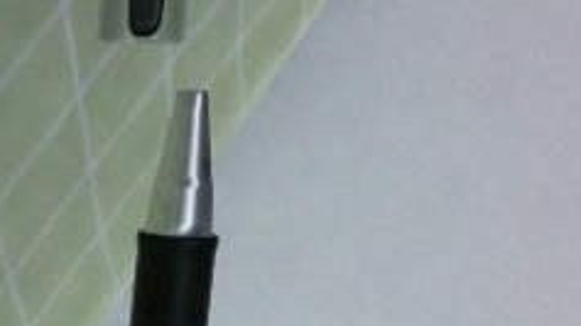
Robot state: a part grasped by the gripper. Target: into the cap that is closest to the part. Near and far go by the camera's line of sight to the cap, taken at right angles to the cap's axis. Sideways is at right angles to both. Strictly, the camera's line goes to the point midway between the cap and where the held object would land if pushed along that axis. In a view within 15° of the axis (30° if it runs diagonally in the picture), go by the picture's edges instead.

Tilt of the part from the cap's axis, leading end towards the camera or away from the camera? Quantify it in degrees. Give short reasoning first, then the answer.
If it were straight, the part would be seen about 89° from end-on
It's seen about 89° from end-on
Its back end leans 89 - 89 = 0°
=> 0°

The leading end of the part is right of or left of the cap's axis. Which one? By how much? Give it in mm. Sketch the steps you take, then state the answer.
Leading end at (192, 90), cap at (140, 42)
Gap along the axis ≈ 5.3 mm
Pushed straight in, it lands at (197, 39)
Its miss has a component of 57.4 px right
Scale that way ≈ 9.74 px/mm
Offset = 57.4 / 9.74 = 5.9 mm
=> 5.9 mm right
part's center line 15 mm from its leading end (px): (178, 229)
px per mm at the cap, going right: 9.4
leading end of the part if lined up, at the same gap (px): (135, 90)
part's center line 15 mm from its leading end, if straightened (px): (178, 229)
